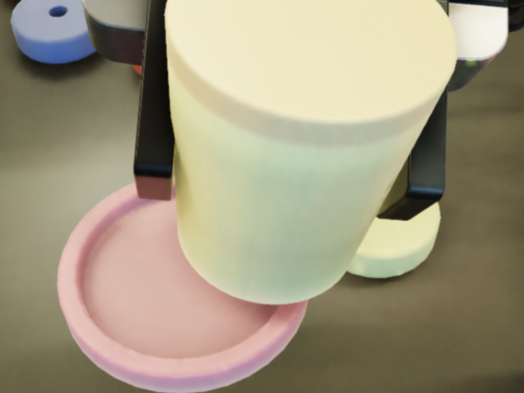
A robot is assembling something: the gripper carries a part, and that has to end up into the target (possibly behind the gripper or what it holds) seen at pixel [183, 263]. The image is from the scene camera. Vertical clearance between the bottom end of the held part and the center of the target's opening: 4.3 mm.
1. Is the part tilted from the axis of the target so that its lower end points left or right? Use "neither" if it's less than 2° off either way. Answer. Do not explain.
left
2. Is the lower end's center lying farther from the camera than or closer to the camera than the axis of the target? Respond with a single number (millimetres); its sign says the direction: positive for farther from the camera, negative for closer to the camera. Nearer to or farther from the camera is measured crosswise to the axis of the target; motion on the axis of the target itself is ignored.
3.6
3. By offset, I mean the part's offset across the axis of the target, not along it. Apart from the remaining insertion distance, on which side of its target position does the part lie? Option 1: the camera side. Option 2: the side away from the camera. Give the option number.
2
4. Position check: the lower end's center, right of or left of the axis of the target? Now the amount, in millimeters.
right, 18.0 mm
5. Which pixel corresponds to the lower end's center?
(266, 231)
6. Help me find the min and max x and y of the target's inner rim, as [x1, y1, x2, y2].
[76, 184, 288, 356]
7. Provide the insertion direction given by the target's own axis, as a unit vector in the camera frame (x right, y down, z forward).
[0.05, 0.60, 0.80]
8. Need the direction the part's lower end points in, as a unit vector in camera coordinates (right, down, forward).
[-0.08, 0.60, 0.79]
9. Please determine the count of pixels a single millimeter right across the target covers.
4.7
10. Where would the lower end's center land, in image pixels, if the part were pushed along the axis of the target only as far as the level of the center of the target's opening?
(266, 244)
